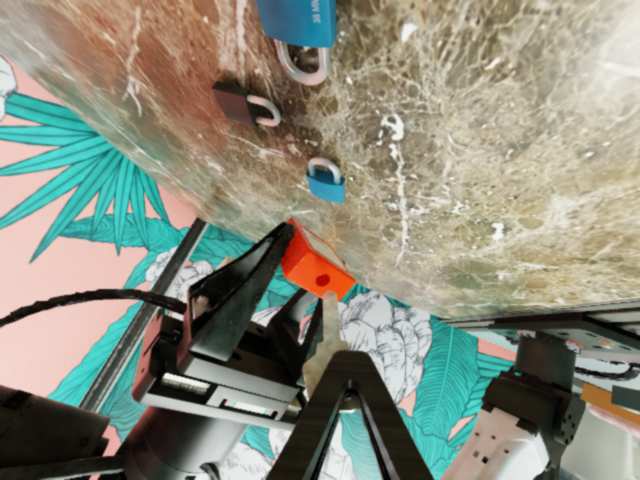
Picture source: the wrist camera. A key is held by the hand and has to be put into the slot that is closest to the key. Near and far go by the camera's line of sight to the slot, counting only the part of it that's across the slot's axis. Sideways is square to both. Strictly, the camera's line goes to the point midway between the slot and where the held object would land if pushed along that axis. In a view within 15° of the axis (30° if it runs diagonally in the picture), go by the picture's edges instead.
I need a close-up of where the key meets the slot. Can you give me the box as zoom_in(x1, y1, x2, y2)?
zoom_in(280, 250, 390, 360)
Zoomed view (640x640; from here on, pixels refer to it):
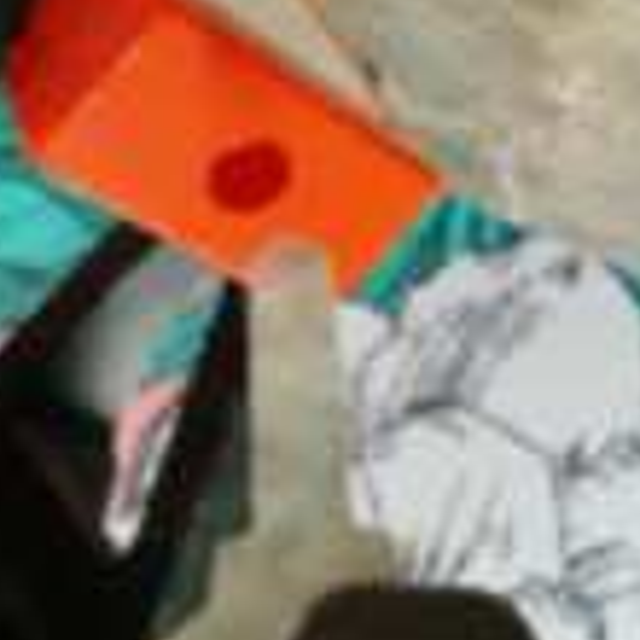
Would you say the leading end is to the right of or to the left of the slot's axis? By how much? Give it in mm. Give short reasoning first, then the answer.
Leading end at (288, 243), slot at (249, 176)
Gap along the axis ≈ 10.3 mm
Pushed straight in, it lands at (253, 176)
Its miss has a component of 3.7 px right
Scale that way ≈ 10.74 px/mm
Offset = 3.7 / 10.74 = 0.3 mm
Final answer: Right, 0.3 mm
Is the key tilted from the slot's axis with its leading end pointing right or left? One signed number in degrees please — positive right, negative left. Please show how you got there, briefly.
Leading end at (288, 243)
30 mm back along its center line: (304, 549)
If it were straight, that would be at (424, 498)
The difference has a component of 130.8 px left
At about 14.08 px/mm, that's 130.8 / 14.08 = 9.3 mm
Its back end leans asin(9.3 / 30) = 18° that way, so its leading end points right
Final answer: +18
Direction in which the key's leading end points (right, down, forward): [-0.01, -0.57, 0.82]
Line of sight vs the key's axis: 46 deg
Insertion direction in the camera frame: [-0.29, -0.44, 0.85]
